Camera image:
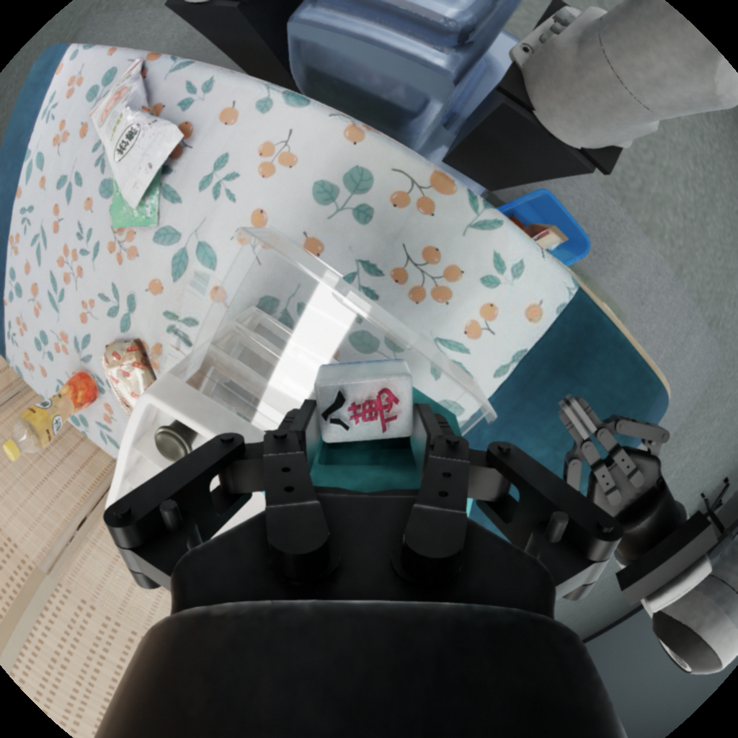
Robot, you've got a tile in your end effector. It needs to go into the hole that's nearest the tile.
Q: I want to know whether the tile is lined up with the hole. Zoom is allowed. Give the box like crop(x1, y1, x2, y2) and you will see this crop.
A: crop(280, 330, 480, 530)
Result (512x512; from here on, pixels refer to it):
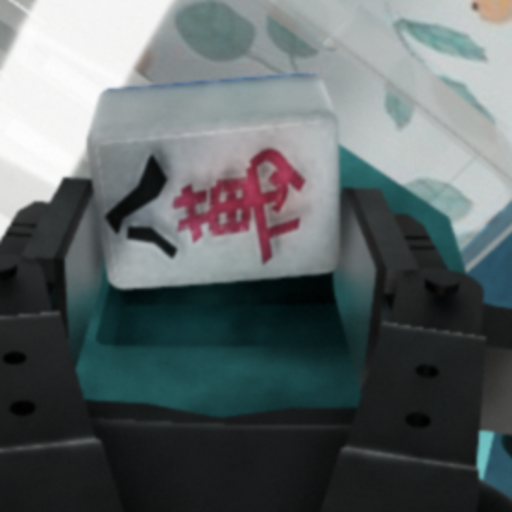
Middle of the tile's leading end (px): x=223, y=255
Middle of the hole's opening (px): x=225, y=301
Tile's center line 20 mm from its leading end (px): x=215, y=164
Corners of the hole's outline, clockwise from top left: x=116, y=262, x=344, y=259, x=353, y=344, x=93, y=344
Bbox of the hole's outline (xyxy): [93, 259, 353, 344]
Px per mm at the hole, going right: 5.1
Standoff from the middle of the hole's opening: 7.8 mm
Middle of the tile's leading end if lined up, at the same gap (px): x=223, y=270
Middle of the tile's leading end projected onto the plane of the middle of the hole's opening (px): x=225, y=286
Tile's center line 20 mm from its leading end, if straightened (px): x=217, y=168
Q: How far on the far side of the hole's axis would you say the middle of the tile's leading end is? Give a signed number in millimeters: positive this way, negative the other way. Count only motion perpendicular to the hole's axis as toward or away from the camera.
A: +4.8
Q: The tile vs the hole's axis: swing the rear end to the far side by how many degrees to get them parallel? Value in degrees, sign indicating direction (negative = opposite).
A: -4
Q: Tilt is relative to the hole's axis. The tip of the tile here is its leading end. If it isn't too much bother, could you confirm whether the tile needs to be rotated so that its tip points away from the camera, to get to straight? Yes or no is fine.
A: Yes
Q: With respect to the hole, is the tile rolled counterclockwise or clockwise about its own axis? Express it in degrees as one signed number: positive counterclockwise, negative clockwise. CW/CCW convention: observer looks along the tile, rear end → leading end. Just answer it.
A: +5
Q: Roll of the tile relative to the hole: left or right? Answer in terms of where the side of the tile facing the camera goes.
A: Right
